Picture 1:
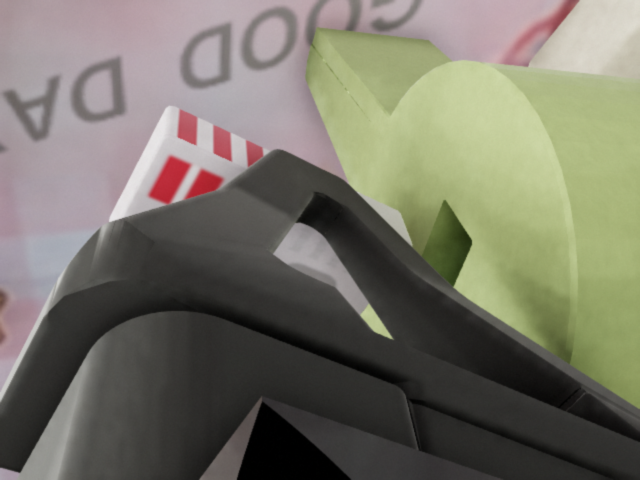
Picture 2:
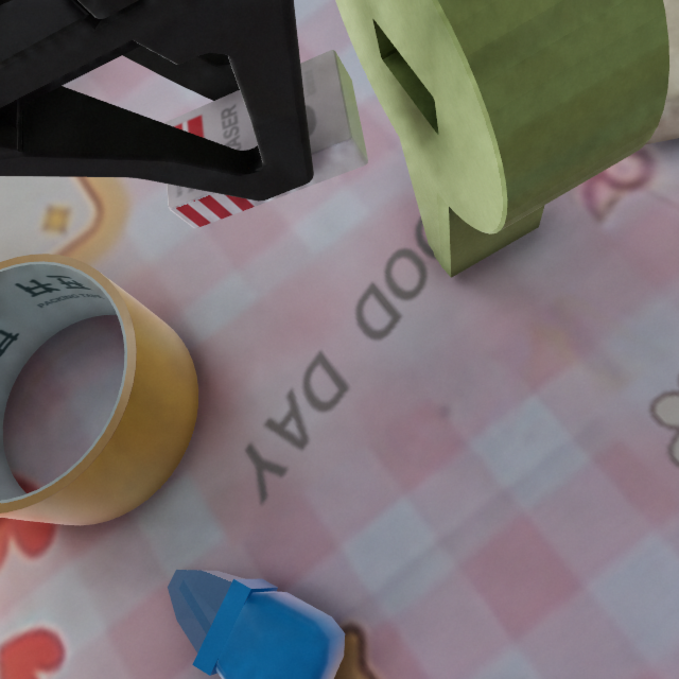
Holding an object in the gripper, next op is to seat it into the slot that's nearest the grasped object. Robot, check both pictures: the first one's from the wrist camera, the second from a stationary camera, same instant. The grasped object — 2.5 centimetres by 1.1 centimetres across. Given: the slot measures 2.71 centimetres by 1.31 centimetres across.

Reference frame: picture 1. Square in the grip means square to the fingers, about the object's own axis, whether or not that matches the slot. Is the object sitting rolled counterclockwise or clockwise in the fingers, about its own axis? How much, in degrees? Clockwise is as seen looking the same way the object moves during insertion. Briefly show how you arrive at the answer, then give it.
Across its leading end, its midline runs from (335, 325) to (408, 228)
Square in the fingers, that would run from (335, 324) to (408, 228)
So it's rolled about 1° counterclockwise
Answer: counterclockwise, 1°

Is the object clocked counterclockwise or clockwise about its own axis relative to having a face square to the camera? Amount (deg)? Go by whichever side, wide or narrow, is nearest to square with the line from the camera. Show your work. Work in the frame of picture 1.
Across its leading end, its midline runs from (335, 325) to (408, 228)
Square to the camera, that would run from (344, 341) to (396, 216)
So it's rolled about 30° clockwise
Answer: clockwise, 30°

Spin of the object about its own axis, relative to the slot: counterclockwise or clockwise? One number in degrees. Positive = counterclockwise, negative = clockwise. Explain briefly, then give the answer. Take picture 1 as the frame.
Across its leading end, its midline runs from (335, 325) to (408, 228)
Matched to the slot, that would run from (334, 324) to (409, 229)
So it's rolled about 2° counterclockwise
Answer: +2

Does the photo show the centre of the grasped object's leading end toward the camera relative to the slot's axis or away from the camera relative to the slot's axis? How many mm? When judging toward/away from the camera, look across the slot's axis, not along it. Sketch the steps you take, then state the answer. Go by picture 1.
Picture 1: leading end at (370, 278), slot at (434, 275)
Picture 2: leading end at (352, 106), slot at (405, 77)
Let g be the gap along the axis, d the offset away from picture 1's camera, and s the offset downward in picture 1
s ≈ 0.5 mm
In picture 1 it looks 11.7 mm out along the axis: 0.88 g + 0.48 d = 11.7
In picture 2 it looks -0.5 mm across the axis (down is positive): 0.98 d + 0.18 s = -0.5
Solving: g = 13.6 mm, d = -0.6 mm
Answer: toward, 0.6 mm

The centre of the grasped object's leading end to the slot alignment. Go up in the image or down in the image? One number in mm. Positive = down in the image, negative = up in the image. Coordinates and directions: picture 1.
-0.5

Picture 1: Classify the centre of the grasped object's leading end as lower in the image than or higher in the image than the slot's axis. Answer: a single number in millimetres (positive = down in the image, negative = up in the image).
+0.5

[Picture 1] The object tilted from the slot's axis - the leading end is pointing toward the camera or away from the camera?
away

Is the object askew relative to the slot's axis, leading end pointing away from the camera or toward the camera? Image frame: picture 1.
away

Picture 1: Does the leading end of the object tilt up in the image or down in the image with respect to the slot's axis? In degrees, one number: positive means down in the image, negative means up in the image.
+21
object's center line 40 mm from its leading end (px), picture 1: (168, 194)
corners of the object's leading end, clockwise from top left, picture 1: (402, 211), (415, 245), (339, 345), (331, 307)
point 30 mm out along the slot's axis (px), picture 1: (284, 276)
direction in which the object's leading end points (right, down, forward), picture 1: [0.85, 0.36, 0.38]
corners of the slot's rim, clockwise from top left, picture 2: (372, 17), (434, 98), (439, 136), (381, 58)
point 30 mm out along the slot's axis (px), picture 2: (289, 145)
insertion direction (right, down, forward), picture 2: [0.87, -0.50, -0.02]
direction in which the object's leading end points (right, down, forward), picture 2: [0.92, -0.27, -0.30]
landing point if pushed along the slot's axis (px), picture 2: (405, 74)
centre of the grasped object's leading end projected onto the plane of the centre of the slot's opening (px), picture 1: (436, 278)
